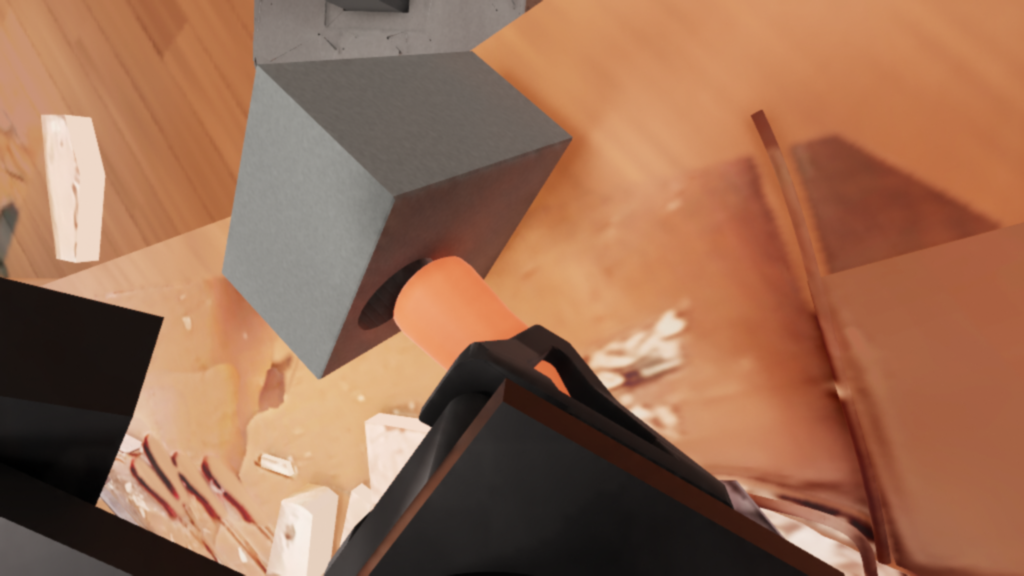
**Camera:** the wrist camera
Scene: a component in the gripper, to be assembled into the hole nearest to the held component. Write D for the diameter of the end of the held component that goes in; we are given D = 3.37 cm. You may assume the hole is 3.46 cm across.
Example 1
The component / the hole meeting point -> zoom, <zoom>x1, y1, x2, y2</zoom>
<zoom>310, 140, 510, 340</zoom>
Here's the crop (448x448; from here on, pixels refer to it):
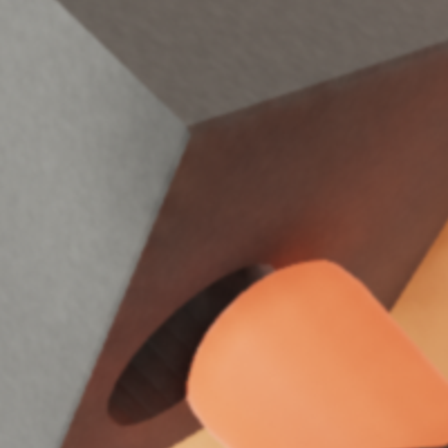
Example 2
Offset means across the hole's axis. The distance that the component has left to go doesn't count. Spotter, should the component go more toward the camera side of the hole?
Yes
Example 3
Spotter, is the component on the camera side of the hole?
No
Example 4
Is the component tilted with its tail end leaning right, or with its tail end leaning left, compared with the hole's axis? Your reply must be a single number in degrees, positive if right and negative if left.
-0.1
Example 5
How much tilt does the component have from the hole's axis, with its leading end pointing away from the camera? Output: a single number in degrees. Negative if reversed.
8.9
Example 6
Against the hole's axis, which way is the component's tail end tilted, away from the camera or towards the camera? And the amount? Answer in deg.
Towards, 8.9°
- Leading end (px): [260, 331]
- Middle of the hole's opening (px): [195, 346]
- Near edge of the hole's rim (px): [165, 319]
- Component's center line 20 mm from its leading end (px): [342, 412]
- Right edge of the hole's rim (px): [275, 269]
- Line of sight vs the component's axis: 63.6°
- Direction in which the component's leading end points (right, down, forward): [-0.69, -0.63, 0.34]
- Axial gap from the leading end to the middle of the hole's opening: 0.0041 m
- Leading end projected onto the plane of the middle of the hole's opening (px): [243, 315]
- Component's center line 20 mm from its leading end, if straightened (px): [346, 417]
